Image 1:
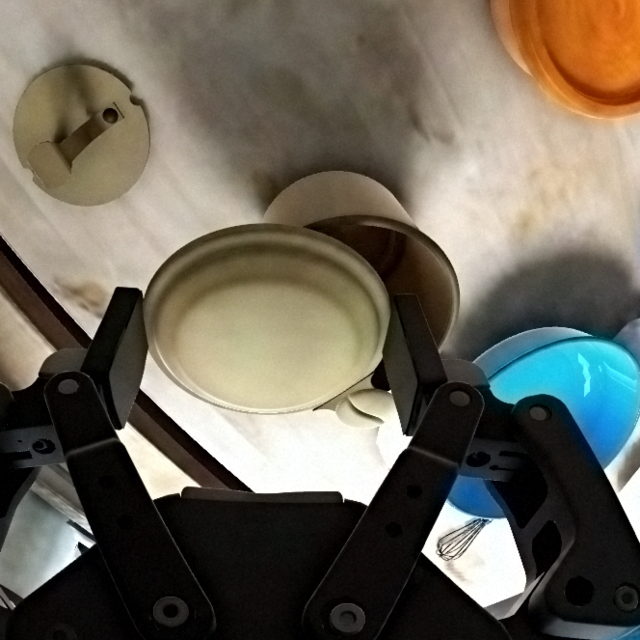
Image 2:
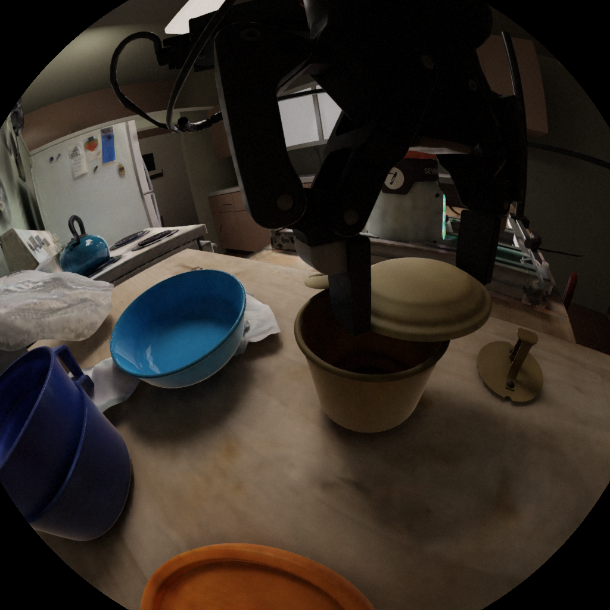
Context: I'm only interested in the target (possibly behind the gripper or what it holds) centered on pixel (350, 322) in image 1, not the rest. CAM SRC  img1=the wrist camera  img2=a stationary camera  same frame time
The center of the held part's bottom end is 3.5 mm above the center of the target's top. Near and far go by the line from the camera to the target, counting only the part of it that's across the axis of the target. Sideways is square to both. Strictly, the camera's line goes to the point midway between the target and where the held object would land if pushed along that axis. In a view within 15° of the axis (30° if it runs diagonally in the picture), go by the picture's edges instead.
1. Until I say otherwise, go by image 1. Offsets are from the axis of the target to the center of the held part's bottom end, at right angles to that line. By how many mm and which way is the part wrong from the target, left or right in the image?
25.6 mm left

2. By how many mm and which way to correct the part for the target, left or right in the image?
25.6 mm right

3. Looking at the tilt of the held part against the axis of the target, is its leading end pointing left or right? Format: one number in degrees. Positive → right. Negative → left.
1

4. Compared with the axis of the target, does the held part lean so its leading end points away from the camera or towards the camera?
Towards

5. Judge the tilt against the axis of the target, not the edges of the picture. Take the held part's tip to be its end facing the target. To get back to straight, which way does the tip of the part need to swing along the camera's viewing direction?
Away from the camera
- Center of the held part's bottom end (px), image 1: (266, 331)
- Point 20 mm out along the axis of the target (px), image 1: (360, 366)
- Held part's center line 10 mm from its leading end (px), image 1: (266, 355)
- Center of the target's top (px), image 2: (373, 316)
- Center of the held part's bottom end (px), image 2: (416, 293)
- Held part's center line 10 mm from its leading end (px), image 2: (417, 274)
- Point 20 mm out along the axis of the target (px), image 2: (373, 275)
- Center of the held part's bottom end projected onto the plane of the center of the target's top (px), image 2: (415, 299)
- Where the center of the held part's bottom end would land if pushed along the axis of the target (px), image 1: (266, 324)
